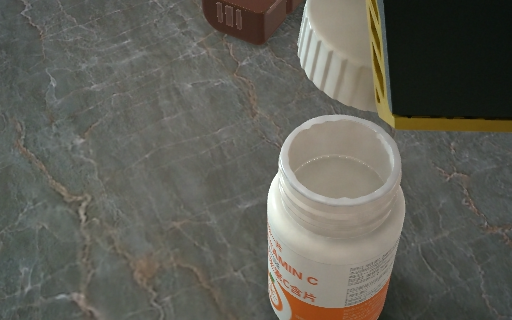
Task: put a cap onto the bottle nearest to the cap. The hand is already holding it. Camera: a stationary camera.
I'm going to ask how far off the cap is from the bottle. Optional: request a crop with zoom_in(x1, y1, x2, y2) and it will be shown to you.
zoom_in(200, 0, 510, 310)
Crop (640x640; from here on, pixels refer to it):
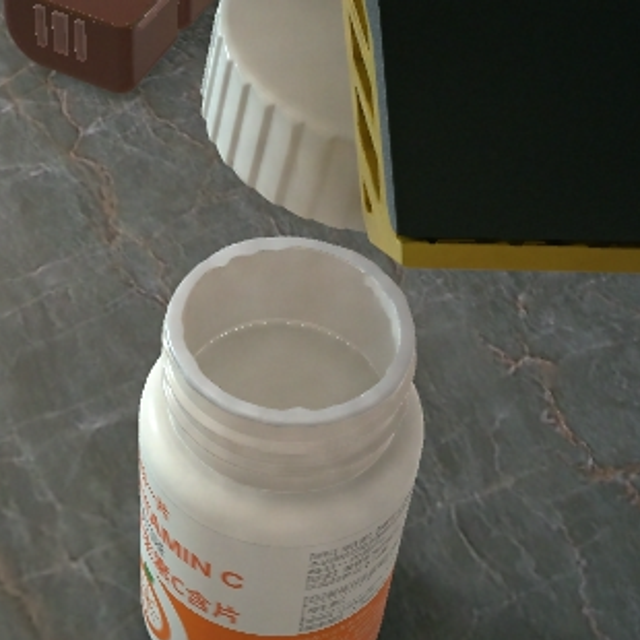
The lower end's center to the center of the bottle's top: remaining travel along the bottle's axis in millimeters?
30.7 mm
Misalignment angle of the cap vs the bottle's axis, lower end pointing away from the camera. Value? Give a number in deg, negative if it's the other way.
+3
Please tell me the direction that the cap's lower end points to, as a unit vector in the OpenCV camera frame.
[-0.08, 0.60, 0.80]
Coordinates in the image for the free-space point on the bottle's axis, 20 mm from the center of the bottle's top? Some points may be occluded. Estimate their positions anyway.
(301, 226)
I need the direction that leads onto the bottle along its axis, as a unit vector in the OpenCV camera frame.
[0.02, 0.65, 0.76]
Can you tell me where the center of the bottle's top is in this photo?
(290, 324)
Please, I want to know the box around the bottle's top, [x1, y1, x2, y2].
[166, 234, 416, 423]
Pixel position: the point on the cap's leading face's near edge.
(343, 230)
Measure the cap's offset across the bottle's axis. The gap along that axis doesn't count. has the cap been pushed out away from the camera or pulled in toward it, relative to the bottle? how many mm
pushed out away from the camera, 11.2 mm
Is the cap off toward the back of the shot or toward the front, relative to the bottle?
Toward the back
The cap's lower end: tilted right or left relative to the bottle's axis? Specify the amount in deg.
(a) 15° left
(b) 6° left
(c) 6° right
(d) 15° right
b
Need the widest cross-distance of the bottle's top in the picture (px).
252
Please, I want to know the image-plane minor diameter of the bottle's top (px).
187
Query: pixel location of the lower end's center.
(357, 113)
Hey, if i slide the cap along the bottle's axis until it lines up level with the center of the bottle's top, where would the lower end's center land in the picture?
(335, 272)
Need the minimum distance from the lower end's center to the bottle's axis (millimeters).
12.5
